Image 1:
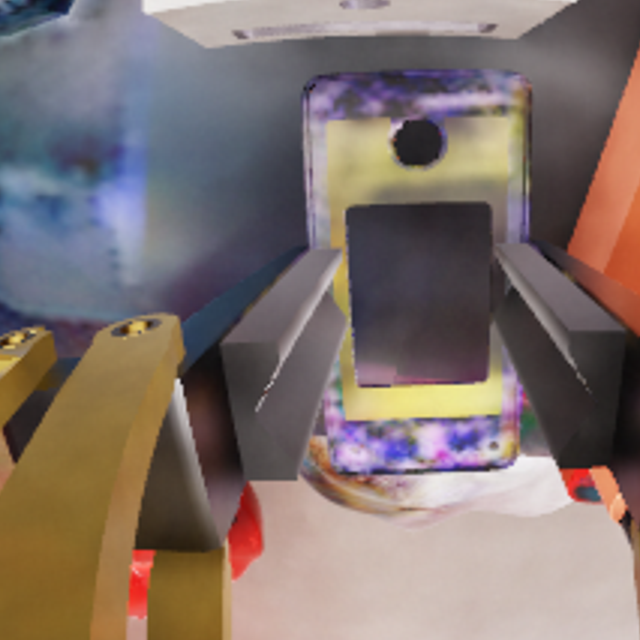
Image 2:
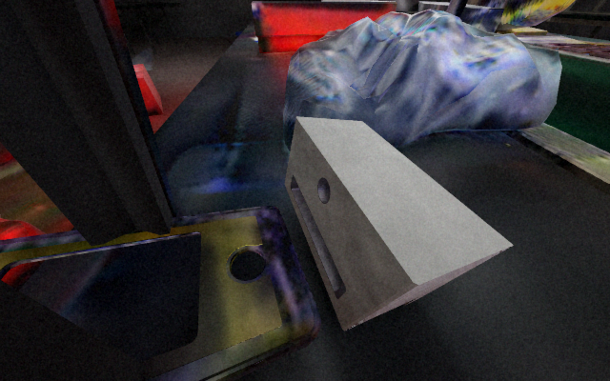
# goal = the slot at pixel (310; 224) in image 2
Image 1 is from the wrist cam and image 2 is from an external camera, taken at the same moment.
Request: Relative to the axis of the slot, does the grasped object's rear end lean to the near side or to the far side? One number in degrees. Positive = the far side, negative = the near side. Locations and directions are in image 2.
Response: 0
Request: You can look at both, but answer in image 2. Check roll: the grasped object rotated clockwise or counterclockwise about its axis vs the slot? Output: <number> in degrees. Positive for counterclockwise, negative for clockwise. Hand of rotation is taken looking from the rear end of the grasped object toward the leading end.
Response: +5
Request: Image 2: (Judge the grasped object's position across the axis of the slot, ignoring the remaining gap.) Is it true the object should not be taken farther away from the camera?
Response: No
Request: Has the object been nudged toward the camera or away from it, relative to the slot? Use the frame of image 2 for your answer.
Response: Toward it
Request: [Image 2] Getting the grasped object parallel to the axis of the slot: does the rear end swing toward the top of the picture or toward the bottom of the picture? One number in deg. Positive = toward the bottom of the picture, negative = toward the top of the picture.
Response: -1
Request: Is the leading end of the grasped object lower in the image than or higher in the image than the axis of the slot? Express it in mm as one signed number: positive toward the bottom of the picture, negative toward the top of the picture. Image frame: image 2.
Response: +10.7
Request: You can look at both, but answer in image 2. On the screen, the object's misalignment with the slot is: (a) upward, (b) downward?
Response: (b) downward
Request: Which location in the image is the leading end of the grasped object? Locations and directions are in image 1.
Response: (416, 71)
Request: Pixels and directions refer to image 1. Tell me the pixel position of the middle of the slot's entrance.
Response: (364, 25)
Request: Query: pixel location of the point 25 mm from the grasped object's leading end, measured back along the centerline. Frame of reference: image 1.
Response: (418, 176)
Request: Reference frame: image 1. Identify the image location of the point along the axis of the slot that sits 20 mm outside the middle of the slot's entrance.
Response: (364, 109)
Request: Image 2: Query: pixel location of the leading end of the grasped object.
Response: (294, 255)
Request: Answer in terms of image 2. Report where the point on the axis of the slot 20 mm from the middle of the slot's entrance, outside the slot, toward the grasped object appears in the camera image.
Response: (265, 232)
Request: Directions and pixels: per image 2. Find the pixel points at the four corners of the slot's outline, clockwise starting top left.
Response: (294, 177), (343, 283), (334, 292), (291, 189)
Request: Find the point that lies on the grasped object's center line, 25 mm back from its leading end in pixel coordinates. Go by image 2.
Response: (222, 274)
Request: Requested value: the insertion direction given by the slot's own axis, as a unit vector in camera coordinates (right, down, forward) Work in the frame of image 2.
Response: [0.92, -0.09, 0.38]
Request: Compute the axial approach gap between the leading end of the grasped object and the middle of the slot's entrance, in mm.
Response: 11.0
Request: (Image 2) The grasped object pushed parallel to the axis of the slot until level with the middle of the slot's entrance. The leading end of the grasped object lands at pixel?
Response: (320, 249)
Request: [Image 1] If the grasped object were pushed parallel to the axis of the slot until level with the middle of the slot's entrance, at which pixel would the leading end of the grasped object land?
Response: (417, 26)
